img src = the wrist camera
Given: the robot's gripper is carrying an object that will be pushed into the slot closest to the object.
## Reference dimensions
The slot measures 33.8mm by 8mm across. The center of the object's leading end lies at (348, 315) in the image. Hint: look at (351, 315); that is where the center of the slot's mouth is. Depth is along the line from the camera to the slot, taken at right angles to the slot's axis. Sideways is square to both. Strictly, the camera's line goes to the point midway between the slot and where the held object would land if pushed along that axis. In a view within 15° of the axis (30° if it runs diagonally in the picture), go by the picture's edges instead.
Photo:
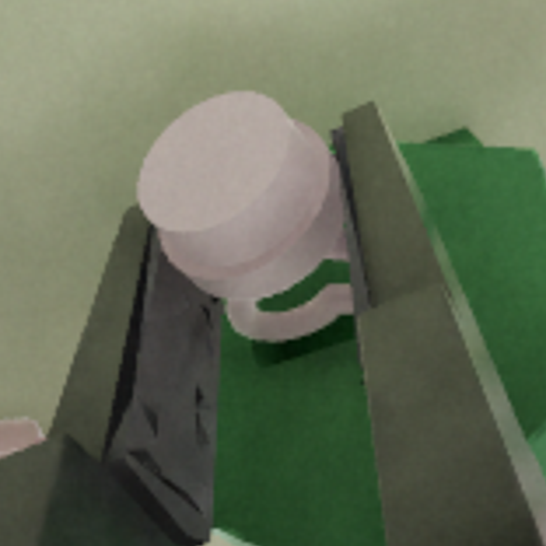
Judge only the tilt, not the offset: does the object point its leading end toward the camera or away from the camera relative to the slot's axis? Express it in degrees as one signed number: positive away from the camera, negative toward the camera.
+5

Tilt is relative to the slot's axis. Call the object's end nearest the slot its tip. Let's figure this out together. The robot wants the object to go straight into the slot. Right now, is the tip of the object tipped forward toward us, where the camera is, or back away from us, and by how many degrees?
Back away from us, 5 degrees.

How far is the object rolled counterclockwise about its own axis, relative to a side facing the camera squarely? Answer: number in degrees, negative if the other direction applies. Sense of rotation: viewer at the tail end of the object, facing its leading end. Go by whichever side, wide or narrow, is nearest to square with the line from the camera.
-30

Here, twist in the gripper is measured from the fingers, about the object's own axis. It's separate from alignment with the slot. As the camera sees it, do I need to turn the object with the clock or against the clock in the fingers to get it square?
against

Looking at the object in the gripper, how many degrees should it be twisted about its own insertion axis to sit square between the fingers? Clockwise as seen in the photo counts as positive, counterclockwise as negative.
-6°

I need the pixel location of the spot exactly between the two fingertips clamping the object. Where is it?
(276, 206)

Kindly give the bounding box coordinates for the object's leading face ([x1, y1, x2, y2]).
[273, 285, 427, 345]

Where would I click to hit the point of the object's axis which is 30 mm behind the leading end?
(251, 203)

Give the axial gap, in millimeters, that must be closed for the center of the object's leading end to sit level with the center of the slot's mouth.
3 mm

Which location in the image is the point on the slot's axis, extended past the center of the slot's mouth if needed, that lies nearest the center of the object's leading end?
(343, 306)

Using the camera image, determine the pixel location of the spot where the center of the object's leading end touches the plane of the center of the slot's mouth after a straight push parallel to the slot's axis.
(356, 324)

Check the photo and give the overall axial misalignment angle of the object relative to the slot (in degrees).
5 degrees
